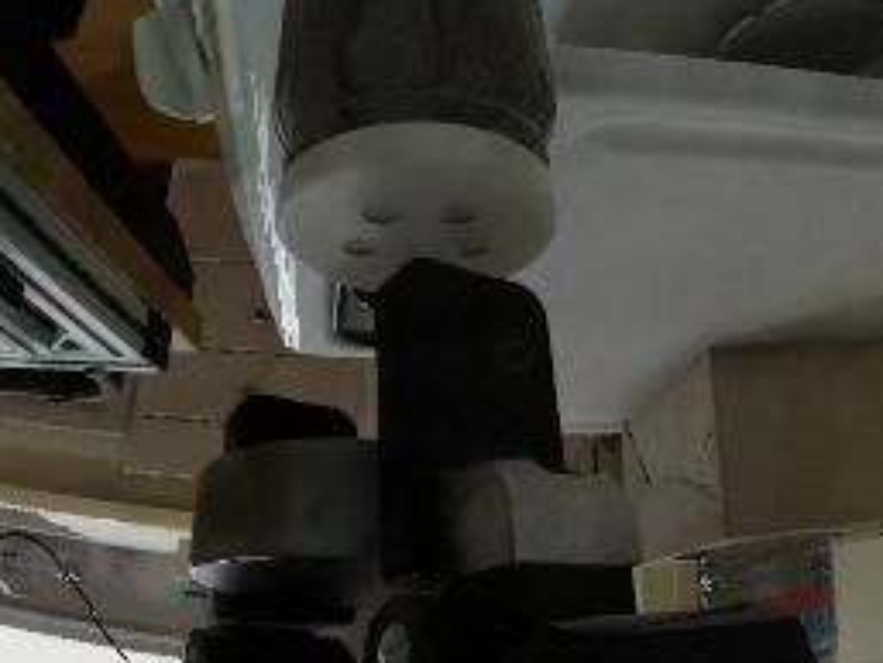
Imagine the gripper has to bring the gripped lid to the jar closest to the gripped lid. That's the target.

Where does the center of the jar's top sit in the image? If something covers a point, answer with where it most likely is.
(416, 239)
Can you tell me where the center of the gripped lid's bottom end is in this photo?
(359, 489)
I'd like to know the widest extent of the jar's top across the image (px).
286 px
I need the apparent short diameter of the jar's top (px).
136 px
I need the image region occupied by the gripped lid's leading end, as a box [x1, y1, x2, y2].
[198, 435, 520, 526]
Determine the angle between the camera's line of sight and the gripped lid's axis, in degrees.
74°
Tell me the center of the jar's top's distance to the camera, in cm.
10.8 cm
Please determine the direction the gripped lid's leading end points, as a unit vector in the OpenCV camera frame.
[0.06, -0.78, 0.62]
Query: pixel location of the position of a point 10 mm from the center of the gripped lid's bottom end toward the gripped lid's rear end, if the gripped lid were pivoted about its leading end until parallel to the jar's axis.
(355, 561)
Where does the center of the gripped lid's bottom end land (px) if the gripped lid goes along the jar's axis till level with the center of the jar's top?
(367, 278)
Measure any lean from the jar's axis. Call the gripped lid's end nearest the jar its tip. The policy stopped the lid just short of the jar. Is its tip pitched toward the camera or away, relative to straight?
Its tip is pitched away from the camera.
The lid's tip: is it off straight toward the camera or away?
Away, by 6°.
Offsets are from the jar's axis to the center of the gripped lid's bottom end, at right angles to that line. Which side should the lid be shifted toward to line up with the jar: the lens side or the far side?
the lens side
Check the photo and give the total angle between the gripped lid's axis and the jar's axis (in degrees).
6°
